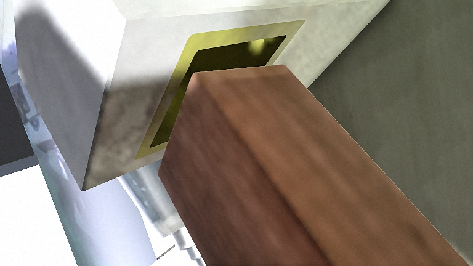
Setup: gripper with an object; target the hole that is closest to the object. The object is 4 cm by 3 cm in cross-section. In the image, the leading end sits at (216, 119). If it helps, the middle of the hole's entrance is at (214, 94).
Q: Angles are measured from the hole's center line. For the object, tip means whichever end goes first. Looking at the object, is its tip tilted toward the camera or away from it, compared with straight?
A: away

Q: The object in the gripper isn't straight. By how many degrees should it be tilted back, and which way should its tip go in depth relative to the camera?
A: 11°, tip toward the camera

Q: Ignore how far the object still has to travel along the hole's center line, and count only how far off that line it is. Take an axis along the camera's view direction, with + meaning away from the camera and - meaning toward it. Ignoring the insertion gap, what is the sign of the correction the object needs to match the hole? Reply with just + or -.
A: +

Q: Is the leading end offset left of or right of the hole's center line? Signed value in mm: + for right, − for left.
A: -4

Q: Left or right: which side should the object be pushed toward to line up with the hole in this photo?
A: right

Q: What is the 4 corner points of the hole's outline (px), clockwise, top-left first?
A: (196, 50), (287, 34), (225, 119), (148, 148)

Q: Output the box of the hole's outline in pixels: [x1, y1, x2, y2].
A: [148, 34, 287, 148]

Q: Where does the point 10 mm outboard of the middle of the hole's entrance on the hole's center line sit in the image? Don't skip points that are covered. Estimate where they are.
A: (233, 119)

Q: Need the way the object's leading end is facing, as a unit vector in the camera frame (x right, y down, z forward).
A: [-0.53, -0.73, 0.43]

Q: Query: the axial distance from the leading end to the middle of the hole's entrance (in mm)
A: 9 mm

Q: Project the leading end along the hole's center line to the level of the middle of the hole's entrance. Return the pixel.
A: (200, 96)

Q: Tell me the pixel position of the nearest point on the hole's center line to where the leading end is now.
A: (230, 116)
